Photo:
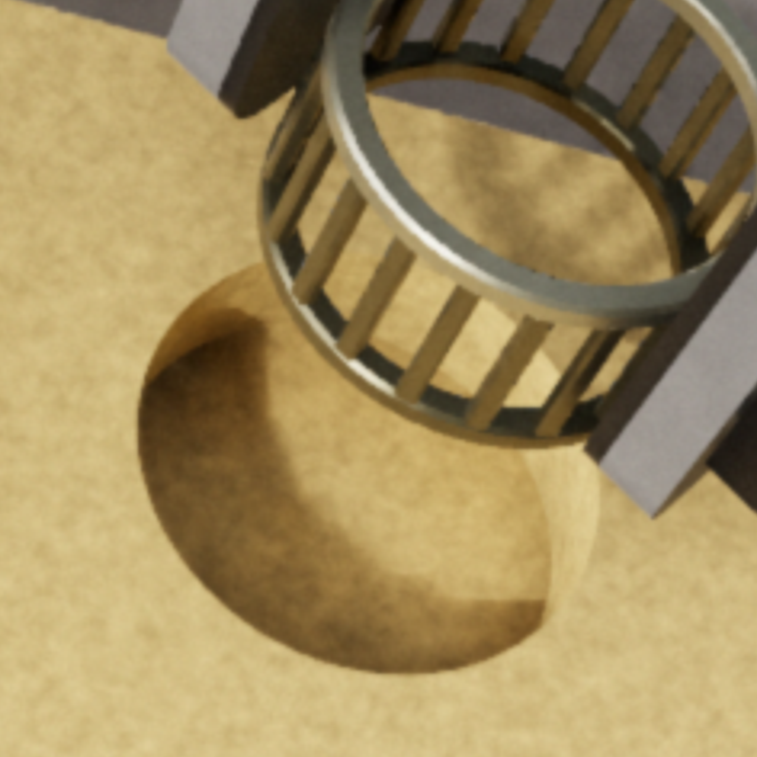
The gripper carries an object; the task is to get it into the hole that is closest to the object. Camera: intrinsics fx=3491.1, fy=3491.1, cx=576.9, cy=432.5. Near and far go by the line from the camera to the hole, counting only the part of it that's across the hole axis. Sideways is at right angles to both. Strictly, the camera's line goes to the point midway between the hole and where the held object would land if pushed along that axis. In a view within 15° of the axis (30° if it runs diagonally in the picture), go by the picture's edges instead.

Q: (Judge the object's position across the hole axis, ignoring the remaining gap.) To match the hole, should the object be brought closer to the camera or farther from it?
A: Closer

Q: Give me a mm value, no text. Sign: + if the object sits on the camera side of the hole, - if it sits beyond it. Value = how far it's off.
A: -9.1
